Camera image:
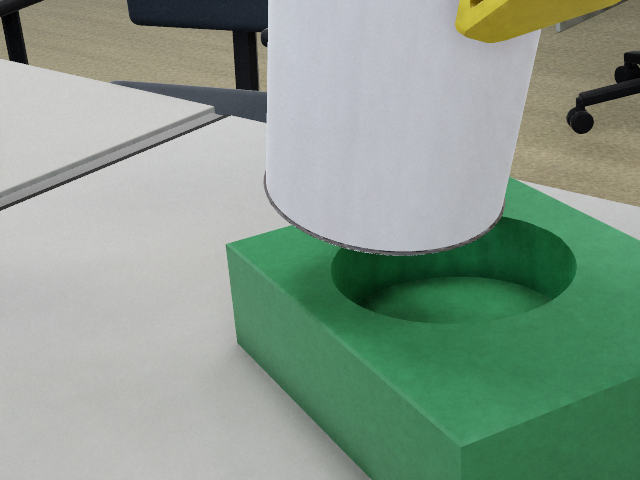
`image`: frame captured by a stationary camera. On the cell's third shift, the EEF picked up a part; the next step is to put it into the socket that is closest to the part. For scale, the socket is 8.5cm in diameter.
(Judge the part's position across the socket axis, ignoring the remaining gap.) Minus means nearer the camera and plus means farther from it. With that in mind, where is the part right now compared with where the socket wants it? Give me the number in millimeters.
-5.9 mm
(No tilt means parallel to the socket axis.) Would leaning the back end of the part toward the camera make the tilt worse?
Yes
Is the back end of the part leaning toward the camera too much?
Yes
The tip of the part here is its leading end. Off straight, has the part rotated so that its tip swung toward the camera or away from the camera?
Away from the camera
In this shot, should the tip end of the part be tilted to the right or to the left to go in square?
It should be tilted to the right.
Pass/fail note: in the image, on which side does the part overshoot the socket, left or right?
Left
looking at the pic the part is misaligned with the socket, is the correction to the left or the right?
to the right
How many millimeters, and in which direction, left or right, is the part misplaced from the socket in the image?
22.2 mm, left
